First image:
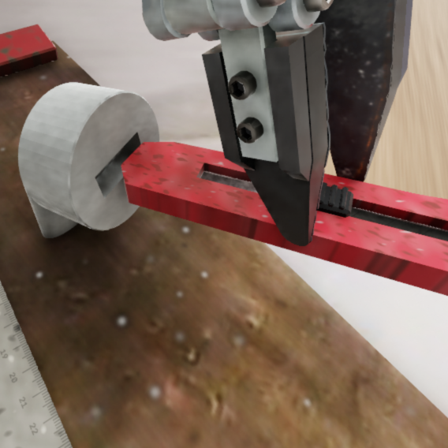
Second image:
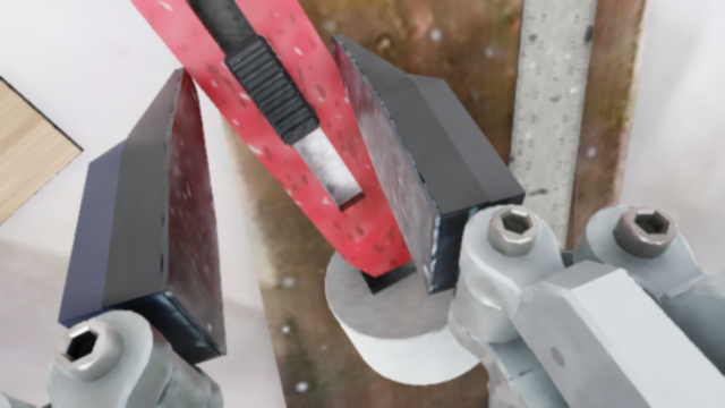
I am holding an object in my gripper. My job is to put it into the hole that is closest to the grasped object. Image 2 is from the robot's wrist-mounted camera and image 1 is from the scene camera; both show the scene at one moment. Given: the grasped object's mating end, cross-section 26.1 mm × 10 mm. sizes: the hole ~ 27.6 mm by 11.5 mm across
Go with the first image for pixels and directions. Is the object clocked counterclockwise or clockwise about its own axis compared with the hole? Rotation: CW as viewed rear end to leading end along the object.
Clockwise
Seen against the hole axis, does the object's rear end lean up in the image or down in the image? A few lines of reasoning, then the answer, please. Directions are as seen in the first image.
Leading end at [128, 166]
50 mm back along its center line: [259, 201]
If it were straight, that would be at [254, 204]
The difference has a component of 5.0 px up in the image
At about 3.1 px/mm, that's 5.0 / 3.1 = 1.6 mm
Its rear end leans asin(1.6 / 50) = 2° that way, so its leading end points down in the image
Answer: Up
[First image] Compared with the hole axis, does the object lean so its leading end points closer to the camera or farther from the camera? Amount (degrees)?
Closer, 10°
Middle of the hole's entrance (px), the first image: [121, 164]
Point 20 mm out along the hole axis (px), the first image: [164, 177]
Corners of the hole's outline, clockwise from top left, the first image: [137, 131], [143, 153], [104, 198], [94, 177]
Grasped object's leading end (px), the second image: [401, 254]
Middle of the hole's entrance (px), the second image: [404, 262]
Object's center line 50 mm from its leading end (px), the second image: [315, 127]
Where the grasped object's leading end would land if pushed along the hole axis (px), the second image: [404, 262]
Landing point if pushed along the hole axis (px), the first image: [121, 164]
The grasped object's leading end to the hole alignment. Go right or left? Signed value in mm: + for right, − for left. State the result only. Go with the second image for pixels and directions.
-0.1
